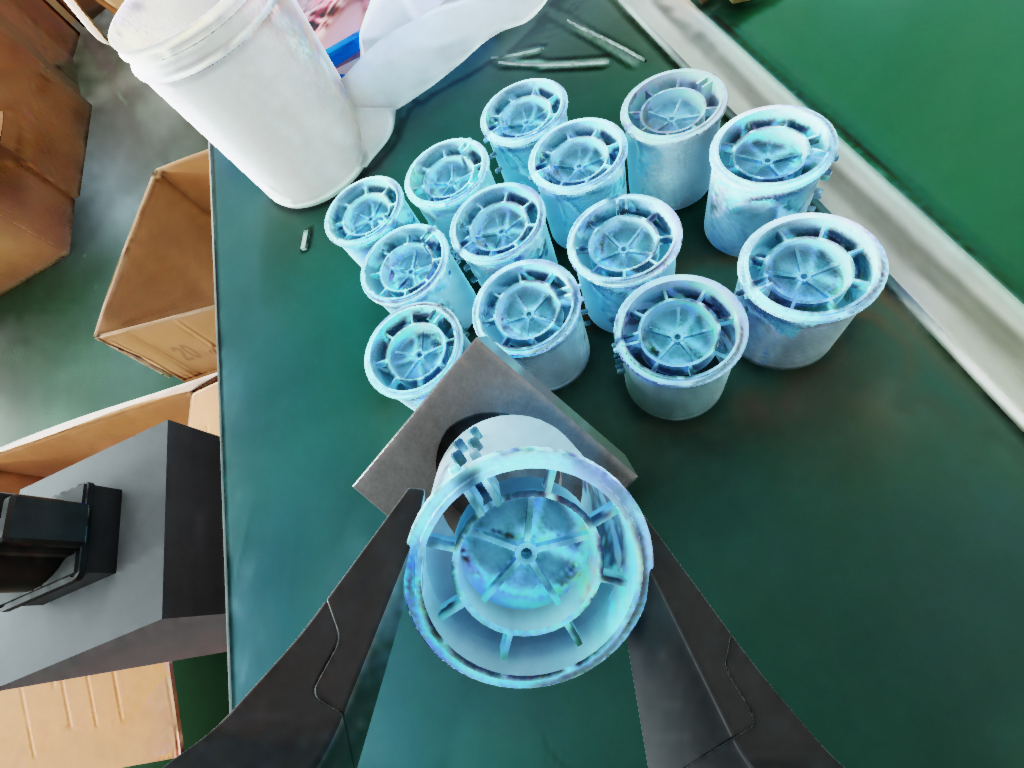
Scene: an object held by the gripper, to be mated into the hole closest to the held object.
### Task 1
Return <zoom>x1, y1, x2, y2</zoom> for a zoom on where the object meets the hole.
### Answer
<zoom>320, 310, 650, 640</zoom>
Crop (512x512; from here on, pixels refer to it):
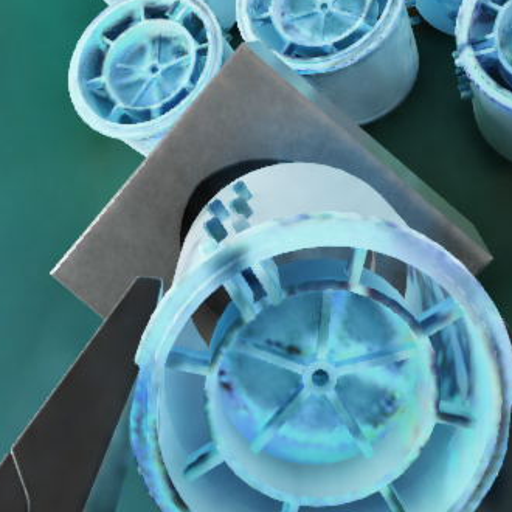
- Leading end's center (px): (297, 278)
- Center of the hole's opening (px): (268, 262)
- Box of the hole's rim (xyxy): [164, 159, 374, 363]
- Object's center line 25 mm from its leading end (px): (307, 324)
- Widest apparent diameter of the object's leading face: 236 px
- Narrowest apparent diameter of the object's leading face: 226 px
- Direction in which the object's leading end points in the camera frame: [-0.08, -0.11, 0.99]
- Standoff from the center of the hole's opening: 24.9 mm
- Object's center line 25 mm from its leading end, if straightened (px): (285, 326)

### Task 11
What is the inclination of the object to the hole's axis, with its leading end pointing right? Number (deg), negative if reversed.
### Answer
-9

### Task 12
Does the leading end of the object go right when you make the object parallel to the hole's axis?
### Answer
Yes

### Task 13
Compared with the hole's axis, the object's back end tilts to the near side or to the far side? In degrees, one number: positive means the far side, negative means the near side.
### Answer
-3

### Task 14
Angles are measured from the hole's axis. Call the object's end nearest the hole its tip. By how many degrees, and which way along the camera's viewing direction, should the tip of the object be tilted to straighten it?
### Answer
3° toward the camera

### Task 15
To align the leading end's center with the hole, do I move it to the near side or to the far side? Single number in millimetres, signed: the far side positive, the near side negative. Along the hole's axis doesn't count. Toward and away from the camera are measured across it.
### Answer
7.7
